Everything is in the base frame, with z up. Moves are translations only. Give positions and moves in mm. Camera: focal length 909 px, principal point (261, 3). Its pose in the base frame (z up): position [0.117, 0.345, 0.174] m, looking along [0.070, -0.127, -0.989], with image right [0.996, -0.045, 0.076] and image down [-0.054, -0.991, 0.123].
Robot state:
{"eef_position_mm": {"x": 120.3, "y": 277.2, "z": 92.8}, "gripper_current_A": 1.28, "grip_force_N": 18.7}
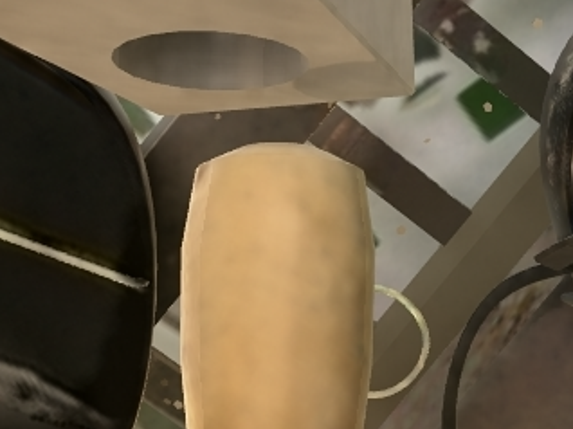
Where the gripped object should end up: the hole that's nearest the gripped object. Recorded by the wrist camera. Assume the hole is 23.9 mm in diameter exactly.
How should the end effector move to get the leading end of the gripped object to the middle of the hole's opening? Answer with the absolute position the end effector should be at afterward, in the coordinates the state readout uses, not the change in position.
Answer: {"x": 112.5, "y": 287.8, "z": 89.6}
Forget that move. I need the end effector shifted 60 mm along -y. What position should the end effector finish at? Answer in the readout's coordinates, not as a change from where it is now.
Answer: {"x": 120.3, "y": 217.2, "z": 92.8}
